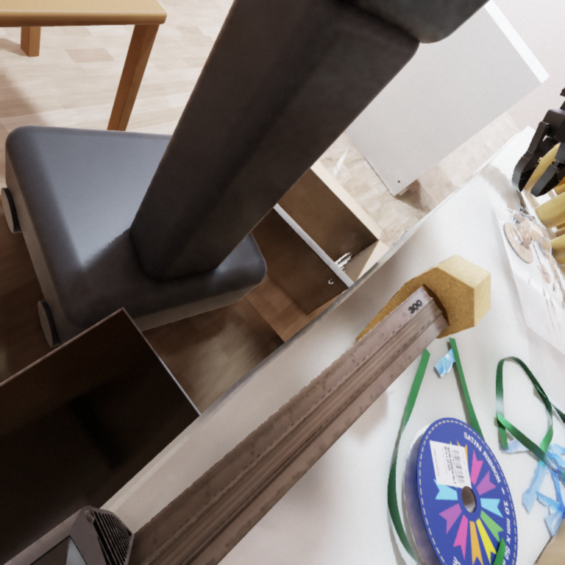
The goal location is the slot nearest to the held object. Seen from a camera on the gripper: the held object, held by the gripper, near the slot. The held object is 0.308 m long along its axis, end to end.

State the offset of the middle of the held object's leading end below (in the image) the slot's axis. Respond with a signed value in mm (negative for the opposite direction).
-1

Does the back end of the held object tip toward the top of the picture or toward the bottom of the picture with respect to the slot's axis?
Down

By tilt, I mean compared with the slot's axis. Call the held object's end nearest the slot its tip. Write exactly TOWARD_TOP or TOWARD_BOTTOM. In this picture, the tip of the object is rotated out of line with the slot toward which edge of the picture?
TOWARD_TOP
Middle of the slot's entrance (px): (438, 303)
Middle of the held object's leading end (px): (435, 305)
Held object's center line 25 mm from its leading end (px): (415, 324)
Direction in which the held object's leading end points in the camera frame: [0.73, -0.46, 0.51]
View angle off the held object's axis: 43.4°
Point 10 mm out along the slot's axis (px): (432, 308)
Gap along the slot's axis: 5 mm
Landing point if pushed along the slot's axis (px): (438, 303)
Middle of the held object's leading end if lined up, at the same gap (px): (435, 306)
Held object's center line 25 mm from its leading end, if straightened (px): (420, 318)
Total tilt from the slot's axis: 13.6°
